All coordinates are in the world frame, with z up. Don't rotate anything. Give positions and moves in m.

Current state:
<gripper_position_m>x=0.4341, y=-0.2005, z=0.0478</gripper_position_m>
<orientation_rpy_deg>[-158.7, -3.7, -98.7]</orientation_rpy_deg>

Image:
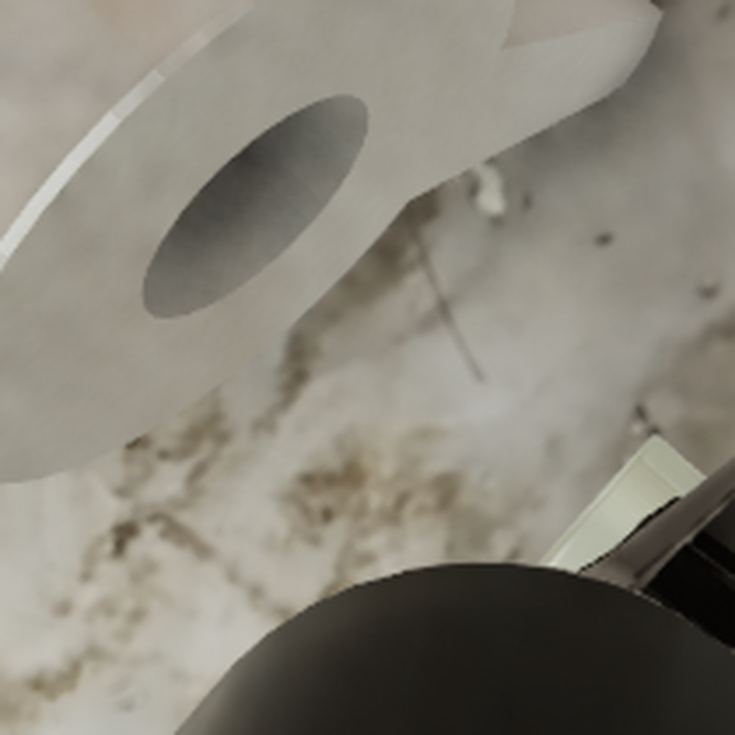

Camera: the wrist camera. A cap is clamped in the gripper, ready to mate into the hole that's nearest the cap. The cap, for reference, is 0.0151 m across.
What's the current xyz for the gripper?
x=0.4341, y=-0.2005, z=0.0478
